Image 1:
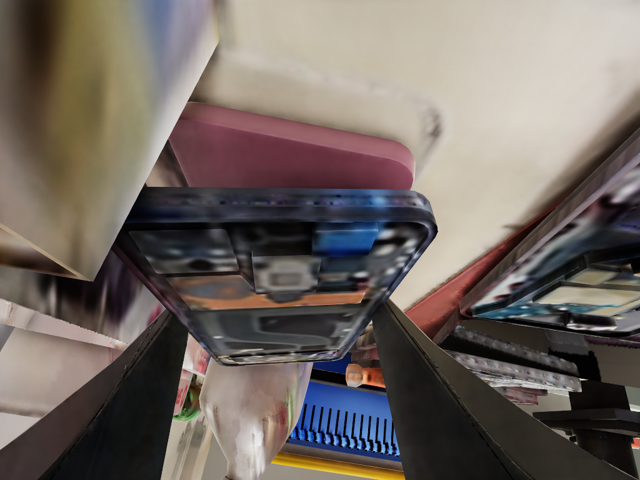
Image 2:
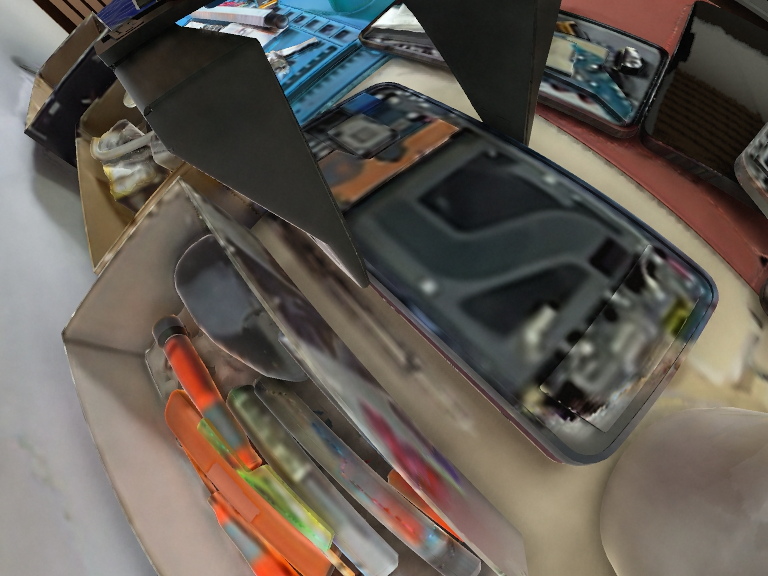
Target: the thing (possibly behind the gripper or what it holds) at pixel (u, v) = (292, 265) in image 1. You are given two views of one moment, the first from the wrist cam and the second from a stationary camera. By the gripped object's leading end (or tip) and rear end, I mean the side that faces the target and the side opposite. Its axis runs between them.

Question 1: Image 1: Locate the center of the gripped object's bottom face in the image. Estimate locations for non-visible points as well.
[281, 309]
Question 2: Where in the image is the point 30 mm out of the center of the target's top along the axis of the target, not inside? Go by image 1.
[277, 328]
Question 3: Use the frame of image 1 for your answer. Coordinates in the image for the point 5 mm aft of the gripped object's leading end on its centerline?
[281, 321]
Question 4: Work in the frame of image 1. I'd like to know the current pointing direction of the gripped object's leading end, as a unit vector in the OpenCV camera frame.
[-0.08, -0.86, 0.50]
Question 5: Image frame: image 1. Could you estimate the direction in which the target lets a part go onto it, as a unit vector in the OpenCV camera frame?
[0.16, -0.87, 0.47]
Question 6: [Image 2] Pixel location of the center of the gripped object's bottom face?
[462, 219]
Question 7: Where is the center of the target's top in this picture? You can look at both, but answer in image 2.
[479, 255]
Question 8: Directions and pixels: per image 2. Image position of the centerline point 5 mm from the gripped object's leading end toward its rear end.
[462, 208]
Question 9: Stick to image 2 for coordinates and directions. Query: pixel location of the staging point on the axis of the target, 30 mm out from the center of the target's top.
[473, 218]
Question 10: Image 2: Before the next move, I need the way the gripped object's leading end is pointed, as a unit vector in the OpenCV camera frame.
[0.15, 0.50, 0.85]
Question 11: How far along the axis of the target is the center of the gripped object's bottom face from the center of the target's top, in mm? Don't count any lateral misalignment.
23 mm
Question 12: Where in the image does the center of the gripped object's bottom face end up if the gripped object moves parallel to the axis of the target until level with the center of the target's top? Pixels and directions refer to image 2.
[469, 247]
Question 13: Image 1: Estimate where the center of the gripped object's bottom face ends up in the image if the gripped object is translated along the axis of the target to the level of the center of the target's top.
[292, 260]
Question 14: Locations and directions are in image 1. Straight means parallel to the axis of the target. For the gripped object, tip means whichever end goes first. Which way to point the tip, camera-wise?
Toward the camera.
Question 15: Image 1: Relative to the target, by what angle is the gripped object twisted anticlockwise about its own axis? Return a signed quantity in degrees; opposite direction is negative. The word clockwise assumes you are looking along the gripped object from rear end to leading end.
0
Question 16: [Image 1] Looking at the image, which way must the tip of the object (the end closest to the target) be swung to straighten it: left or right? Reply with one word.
right
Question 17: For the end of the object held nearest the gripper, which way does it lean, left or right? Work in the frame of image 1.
right
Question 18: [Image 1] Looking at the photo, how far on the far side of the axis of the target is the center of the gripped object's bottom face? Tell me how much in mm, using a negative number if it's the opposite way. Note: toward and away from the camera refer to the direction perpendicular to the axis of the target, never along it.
-5
